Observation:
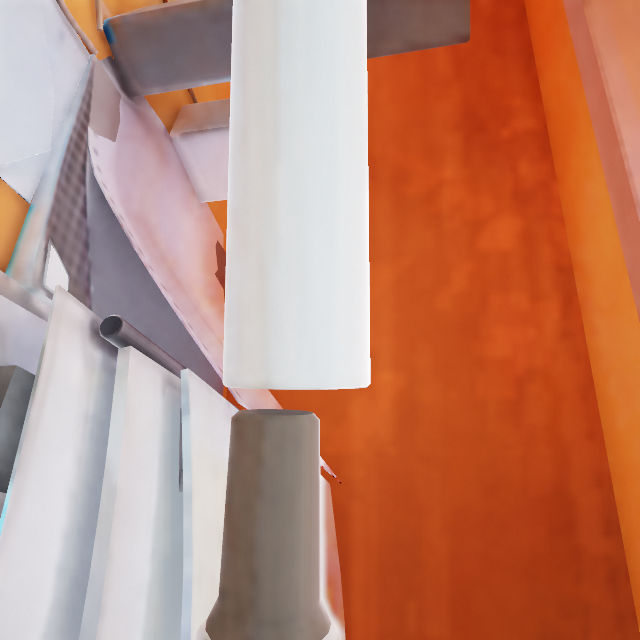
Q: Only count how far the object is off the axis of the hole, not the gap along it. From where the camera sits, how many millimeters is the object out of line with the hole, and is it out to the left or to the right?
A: 2 mm, to the left

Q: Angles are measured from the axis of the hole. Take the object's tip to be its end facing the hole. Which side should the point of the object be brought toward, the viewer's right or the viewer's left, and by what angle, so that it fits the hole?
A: The viewer's left, 2°

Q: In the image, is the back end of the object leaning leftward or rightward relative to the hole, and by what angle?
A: Leftward, 2°

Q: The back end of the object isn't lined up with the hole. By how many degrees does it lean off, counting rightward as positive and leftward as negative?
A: -2°
